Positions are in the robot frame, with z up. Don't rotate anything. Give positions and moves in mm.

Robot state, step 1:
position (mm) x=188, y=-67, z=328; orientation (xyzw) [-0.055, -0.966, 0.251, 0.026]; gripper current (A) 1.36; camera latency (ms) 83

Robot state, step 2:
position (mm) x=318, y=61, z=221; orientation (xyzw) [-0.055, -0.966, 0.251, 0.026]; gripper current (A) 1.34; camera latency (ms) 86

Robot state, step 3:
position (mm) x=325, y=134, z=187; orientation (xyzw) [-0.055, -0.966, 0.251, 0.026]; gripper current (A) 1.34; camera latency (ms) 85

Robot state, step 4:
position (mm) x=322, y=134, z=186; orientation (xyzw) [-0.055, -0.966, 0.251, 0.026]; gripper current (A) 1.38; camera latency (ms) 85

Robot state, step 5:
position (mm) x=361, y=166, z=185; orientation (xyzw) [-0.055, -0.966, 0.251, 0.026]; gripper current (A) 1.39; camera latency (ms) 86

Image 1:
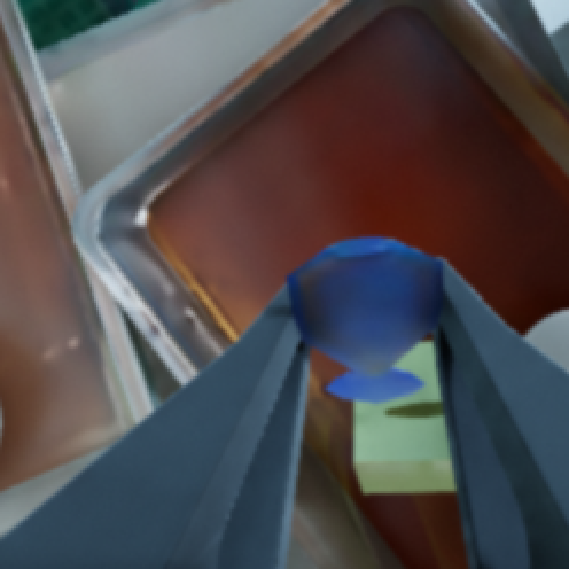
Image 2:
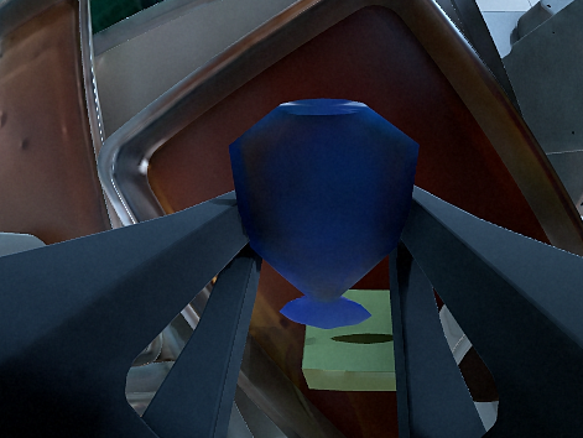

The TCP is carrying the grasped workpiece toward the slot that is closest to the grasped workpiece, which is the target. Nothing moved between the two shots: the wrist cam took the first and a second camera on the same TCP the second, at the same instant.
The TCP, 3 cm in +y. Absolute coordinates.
x=361, y=196, z=185
